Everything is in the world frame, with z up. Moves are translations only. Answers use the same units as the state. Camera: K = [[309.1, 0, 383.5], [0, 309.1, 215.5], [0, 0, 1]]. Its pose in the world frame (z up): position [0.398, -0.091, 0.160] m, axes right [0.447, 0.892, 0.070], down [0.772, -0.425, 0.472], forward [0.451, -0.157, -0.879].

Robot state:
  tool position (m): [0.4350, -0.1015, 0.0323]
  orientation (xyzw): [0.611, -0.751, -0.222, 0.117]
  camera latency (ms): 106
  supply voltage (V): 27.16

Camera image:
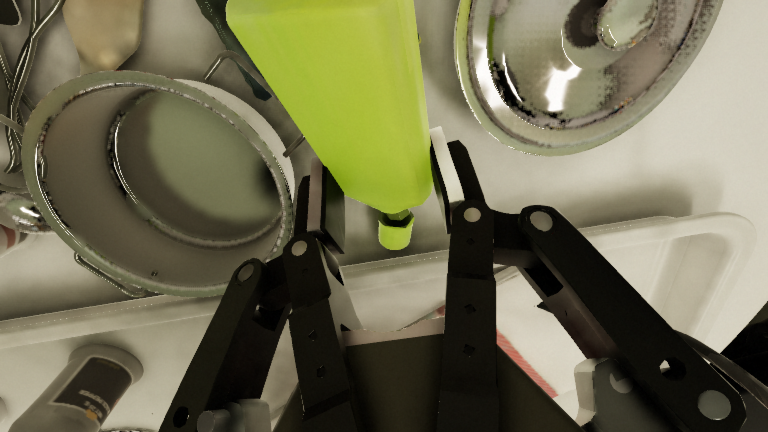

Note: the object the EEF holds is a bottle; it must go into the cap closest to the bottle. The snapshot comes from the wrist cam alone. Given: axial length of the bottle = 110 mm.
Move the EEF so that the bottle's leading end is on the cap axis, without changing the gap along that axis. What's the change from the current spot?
[-0.0001, -0.0003, 0.0003]
